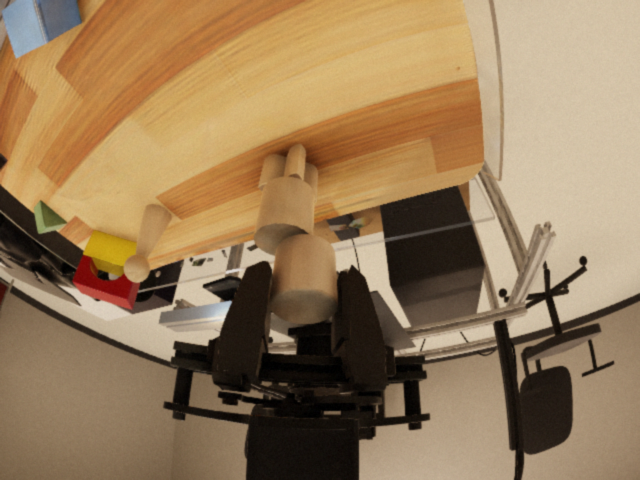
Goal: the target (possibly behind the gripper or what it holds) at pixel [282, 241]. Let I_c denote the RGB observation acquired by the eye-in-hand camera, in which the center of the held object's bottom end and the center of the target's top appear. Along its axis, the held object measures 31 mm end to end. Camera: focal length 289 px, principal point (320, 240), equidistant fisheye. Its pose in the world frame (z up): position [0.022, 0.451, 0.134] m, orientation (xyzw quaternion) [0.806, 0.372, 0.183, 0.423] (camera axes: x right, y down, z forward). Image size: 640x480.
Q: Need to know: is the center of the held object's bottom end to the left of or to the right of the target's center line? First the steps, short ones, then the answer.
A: Leading end at (305, 254), target at (282, 241)
Gap along the axis ≈ 3.6 mm
Pushed straight on, it lands at (305, 248)
Its miss has a component of 23.4 px to the right
Scale that way ≈ 2.07 px/mm
Offset = 23.4 / 2.07 = 11.3 mm
Answer: Right
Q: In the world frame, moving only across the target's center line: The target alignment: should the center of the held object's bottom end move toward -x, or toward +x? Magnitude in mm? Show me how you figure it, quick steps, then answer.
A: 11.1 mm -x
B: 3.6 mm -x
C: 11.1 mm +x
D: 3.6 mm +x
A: Move to the right ≈ -11.3 mm, along [0.74, 0.67, 0.00]
Move further from the camera ≈ -4.1 mm, along [0.67, -0.74, 0.00]
x: -11.3 × 0.74 + -4.1 × 0.67 = -11.1 mm
Answer: A
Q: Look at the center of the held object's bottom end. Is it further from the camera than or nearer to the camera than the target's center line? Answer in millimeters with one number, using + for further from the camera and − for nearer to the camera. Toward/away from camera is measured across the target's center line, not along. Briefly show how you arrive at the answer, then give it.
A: Leading end at (305, 254), target at (282, 241)
Gap along the axis ≈ 3.6 mm
Pushed straight on, it lands at (305, 248)
Its miss has a component of 4.7 px further from the camera
Scale that way ≈ 1.15 px/mm
Offset = 4.7 / 1.15 = 4.1 mm
Answer: 4.1
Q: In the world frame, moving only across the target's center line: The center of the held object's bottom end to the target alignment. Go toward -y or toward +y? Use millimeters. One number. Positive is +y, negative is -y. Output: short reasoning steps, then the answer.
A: Move to the right ≈ -11.3 mm, along [0.74, 0.67, 0.00]
Move further from the camera ≈ -4.1 mm, along [0.67, -0.74, 0.00]
y: -11.3 × 0.67 + -4.1 × -0.74 = -4.5 mm
Answer: -4.5
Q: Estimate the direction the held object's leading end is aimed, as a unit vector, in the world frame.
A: [0.13, -0.14, -0.98]
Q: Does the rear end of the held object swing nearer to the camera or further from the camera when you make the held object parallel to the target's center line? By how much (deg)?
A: 11 degrees further
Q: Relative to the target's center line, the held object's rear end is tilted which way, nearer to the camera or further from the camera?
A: Nearer
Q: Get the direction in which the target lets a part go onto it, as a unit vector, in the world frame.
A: [0.00, 0.00, -1.00]
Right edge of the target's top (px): (312, 244)
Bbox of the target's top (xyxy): [253, 223, 312, 257]
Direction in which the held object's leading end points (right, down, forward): [0.00, -0.70, 0.72]
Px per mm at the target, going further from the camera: 1.2
